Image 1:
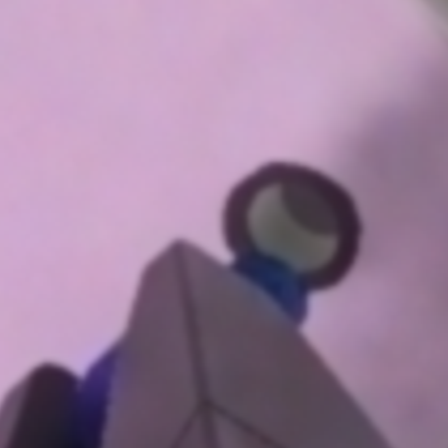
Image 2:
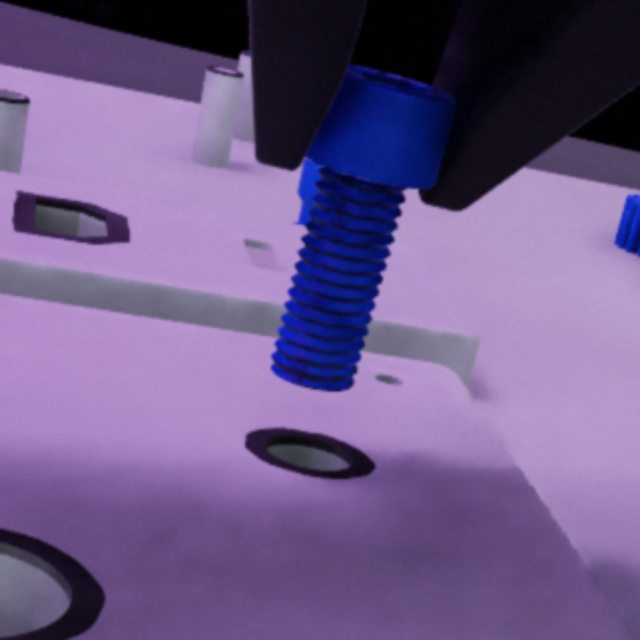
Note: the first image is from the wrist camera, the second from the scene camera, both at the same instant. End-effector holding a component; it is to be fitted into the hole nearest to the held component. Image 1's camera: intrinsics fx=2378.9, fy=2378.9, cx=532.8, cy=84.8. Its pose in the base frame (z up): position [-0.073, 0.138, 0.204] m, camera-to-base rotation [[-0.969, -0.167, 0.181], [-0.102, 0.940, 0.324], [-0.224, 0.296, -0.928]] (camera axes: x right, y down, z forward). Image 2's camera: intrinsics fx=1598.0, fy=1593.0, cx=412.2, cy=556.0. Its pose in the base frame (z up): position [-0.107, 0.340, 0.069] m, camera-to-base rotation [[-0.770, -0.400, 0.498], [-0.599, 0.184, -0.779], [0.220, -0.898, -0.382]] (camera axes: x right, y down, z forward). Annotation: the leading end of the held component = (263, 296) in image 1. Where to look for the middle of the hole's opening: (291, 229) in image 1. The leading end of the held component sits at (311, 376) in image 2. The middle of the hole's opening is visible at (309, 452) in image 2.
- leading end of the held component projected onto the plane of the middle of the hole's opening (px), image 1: (294, 260)
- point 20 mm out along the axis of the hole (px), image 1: (213, 316)
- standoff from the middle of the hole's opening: 8.5 mm
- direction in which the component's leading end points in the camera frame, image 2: [-0.25, 0.90, 0.37]
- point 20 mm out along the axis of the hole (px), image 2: (350, 256)
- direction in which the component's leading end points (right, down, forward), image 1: [0.21, -0.27, 0.94]
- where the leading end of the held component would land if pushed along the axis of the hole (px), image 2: (293, 458)
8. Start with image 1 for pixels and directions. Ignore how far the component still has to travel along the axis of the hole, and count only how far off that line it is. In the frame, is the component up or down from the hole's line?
It's down from the line in the frame.
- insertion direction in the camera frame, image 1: [0.22, -0.30, 0.93]
